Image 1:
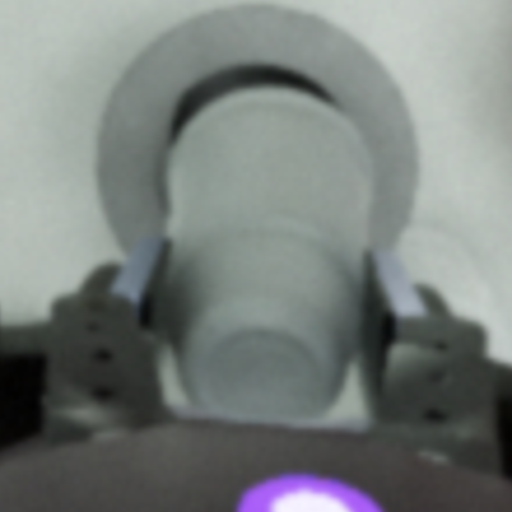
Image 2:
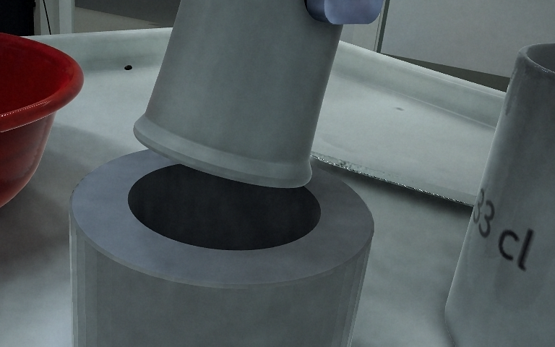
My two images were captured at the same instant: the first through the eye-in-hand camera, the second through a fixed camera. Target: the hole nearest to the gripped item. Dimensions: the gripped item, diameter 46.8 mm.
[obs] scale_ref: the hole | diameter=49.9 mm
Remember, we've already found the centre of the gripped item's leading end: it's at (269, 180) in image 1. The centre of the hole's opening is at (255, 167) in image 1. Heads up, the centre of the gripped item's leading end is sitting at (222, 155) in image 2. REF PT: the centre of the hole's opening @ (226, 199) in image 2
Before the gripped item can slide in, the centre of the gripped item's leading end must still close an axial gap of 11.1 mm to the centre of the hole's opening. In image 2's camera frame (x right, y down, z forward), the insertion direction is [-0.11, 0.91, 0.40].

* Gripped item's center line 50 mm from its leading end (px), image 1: (263, 303)
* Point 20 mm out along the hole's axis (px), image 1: (253, 184)
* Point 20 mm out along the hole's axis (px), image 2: (232, 127)
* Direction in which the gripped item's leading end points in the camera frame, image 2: [-0.29, 0.93, 0.21]
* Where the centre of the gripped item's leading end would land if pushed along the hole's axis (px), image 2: (219, 194)
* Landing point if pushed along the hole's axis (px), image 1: (270, 171)
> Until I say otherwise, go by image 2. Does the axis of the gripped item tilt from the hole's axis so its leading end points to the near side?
Yes
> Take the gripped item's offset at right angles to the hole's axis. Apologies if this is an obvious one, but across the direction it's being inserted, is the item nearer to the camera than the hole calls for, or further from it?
further
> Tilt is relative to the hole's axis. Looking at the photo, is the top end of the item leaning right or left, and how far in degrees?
Right, 11°
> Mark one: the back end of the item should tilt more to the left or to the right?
left
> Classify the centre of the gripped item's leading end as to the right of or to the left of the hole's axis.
Left
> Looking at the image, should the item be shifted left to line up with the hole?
No
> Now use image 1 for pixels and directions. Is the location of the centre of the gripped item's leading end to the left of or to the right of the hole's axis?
Right
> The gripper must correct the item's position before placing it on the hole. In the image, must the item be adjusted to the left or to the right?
To the left
